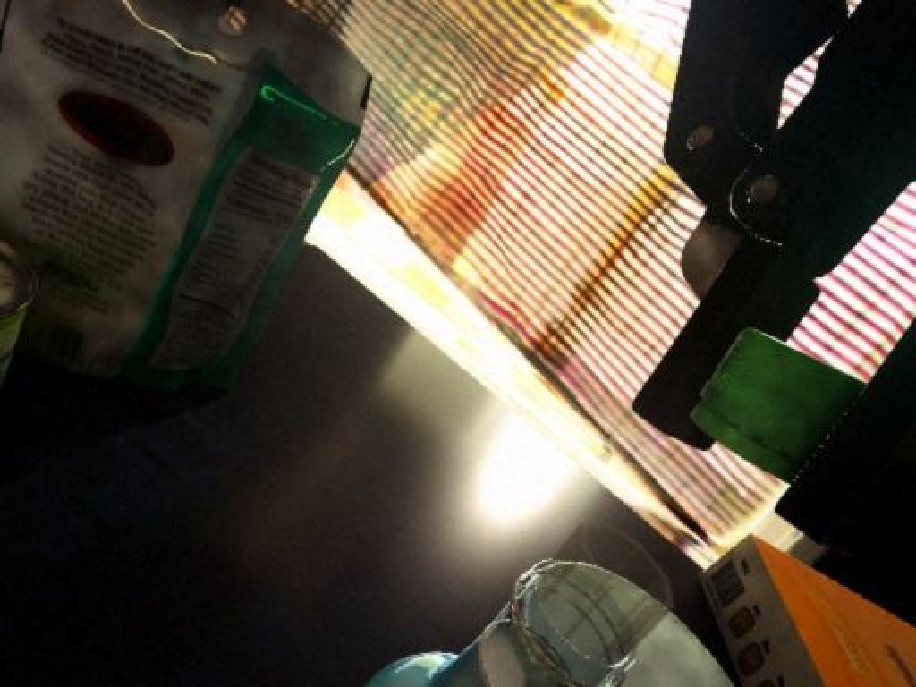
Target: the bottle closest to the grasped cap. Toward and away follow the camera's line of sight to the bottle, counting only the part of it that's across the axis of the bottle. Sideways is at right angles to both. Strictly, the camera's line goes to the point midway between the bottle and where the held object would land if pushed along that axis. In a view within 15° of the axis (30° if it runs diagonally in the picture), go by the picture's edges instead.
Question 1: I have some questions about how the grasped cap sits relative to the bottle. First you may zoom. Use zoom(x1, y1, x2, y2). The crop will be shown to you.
zoom(450, 257, 880, 687)
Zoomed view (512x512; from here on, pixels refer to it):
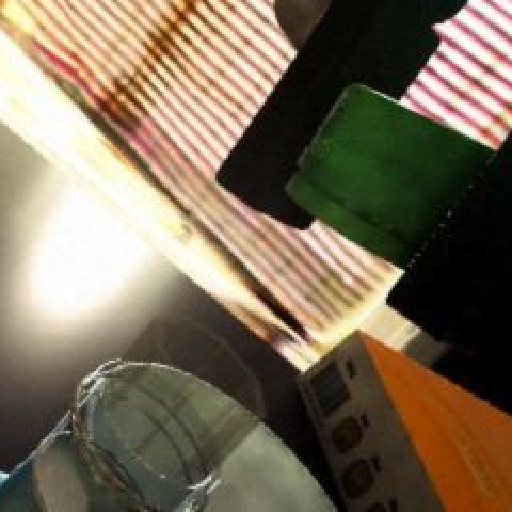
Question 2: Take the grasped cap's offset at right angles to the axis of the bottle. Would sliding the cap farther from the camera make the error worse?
Yes
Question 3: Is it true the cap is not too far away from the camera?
No
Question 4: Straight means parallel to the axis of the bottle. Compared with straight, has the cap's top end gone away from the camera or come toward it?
Away
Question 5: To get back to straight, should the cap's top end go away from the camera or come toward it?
Toward
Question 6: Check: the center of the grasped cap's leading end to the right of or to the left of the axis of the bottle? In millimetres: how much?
Right, 4 mm
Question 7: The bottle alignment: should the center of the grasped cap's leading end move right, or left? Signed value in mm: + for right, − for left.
-4
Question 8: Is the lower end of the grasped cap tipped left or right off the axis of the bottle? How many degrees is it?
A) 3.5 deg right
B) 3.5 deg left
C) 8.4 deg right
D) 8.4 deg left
C
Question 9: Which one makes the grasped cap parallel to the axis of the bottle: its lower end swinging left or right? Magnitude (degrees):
Left, 8.4 deg
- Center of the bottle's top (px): (209, 364)
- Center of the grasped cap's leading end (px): (365, 234)
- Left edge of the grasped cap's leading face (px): (285, 187)
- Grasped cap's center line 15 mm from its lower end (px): (423, 145)
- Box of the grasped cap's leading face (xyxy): [284, 187, 454, 288]
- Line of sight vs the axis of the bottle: 63.2 deg
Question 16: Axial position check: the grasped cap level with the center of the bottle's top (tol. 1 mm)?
No
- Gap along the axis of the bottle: 29 mm
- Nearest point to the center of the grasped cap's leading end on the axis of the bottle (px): (334, 225)
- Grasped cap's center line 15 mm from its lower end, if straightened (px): (438, 154)
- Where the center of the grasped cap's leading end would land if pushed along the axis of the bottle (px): (243, 367)
